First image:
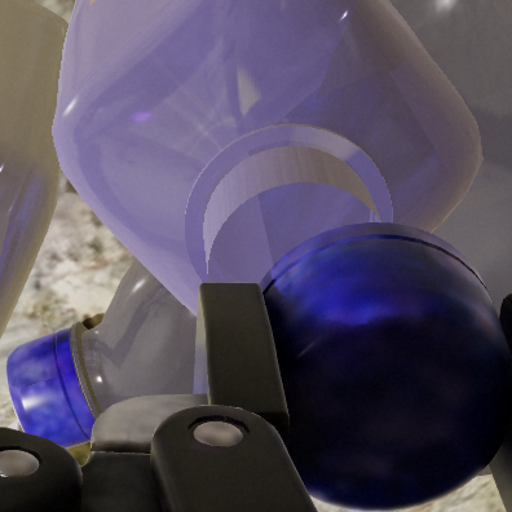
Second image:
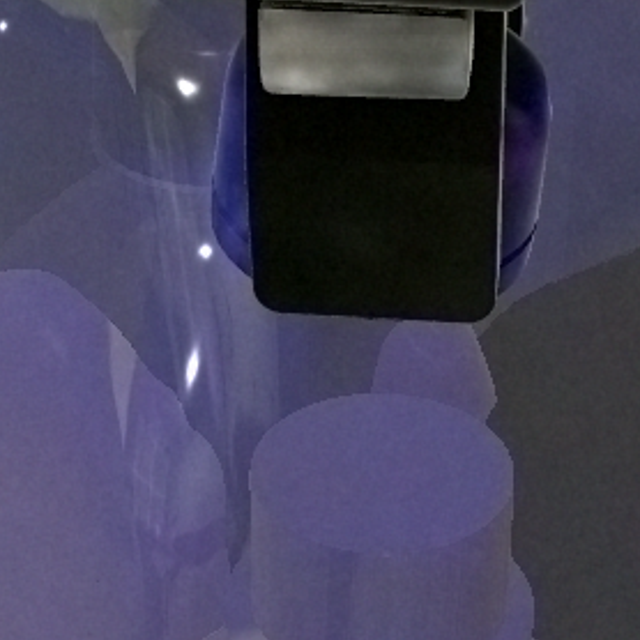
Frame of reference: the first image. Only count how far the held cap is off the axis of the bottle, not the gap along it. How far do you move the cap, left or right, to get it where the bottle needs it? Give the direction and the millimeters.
6 mm left
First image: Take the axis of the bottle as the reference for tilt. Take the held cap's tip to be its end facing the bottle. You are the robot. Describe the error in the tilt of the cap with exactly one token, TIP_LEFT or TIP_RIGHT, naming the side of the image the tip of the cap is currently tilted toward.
TIP_RIGHT
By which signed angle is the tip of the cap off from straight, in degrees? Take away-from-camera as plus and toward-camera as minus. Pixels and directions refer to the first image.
-4°
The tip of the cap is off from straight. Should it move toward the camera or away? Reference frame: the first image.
away
